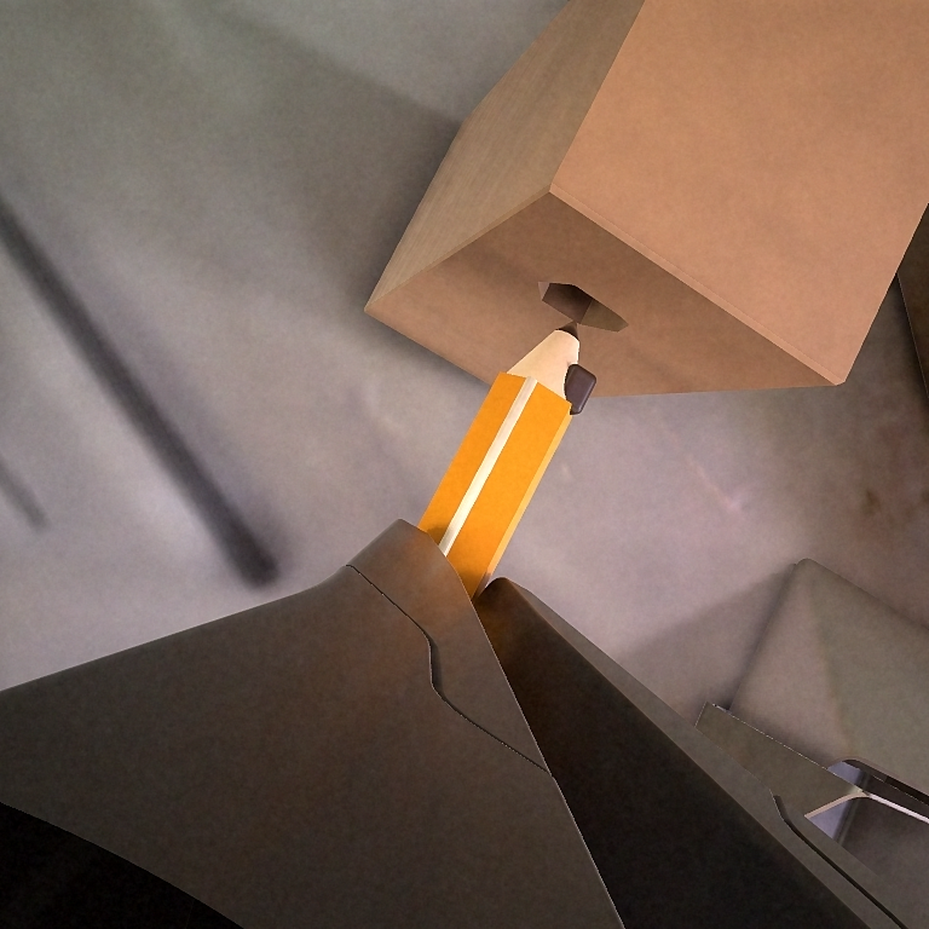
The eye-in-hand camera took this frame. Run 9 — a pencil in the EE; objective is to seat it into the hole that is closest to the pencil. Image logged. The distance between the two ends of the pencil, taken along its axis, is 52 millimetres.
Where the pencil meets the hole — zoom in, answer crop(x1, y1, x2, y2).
crop(390, 90, 810, 510)
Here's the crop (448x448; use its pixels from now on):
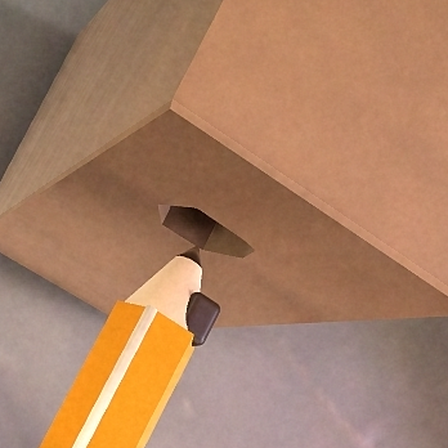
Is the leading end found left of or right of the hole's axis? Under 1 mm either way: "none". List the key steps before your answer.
Leading end at (198, 244), hole at (203, 231)
Gap along the axis ≈ 1.4 mm
Pushed straight in, it lands at (204, 232)
Its miss has a component of 1.7 px right
Scale that way ≈ 9.41 px/mm
Offset = 1.7 / 9.41 = 0.2 mm
Final answer: none
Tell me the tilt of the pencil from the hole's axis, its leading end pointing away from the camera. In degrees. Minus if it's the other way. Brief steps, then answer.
Leading end at (198, 244)
20 mm back along its center line: (112, 408)
If it were straight, that would be at (114, 411)
The difference has a component of 1.4 px toward the camera
At about 0.92 px/mm, that's 1.4 / 0.92 = 1.5 mm
Its rear end leans asin(1.5 / 20) = 4° that way, so its leading end points away from the camera
Final answer: 4
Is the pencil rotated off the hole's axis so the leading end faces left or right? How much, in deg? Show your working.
Leading end at (198, 244)
20 mm back along its center line: (112, 408)
If it were straight, that would be at (114, 411)
The difference has a component of 2.6 px left
At about 9.67 px/mm, that's 2.6 / 9.67 = 0.3 mm
Its rear end leans asin(0.3 / 20) = 1° that way, so its leading end points right
Final answer: Right, 1 deg
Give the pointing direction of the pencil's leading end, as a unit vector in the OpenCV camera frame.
[0.46, -0.87, 0.16]
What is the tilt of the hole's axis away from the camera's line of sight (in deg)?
72 deg
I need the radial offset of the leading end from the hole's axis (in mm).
0.3 mm
